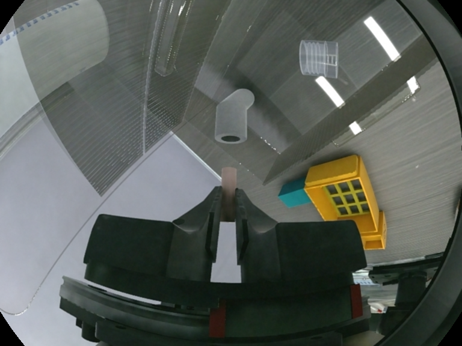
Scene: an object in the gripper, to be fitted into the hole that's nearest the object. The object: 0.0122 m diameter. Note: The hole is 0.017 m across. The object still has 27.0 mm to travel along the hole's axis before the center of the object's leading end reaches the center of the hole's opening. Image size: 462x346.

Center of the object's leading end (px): (229, 169)
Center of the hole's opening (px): (230, 138)
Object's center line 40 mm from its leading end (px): (227, 217)
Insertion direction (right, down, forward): [0.03, -0.99, 0.15]
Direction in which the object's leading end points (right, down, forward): [0.03, -0.96, 0.28]
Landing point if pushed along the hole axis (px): (230, 138)

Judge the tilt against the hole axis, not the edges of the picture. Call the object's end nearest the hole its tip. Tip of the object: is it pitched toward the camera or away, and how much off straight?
Away, 8°

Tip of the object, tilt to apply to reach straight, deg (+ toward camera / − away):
8°

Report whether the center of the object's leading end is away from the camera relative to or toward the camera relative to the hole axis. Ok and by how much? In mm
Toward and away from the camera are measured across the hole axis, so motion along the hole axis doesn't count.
Hard to tell from this view: somewhere between 6.0 mm toward and 6.0 mm away. A closer look or another angle would help.

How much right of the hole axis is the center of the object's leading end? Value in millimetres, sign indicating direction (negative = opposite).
-0.4

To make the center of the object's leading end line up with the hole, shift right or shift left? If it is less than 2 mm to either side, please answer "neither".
neither
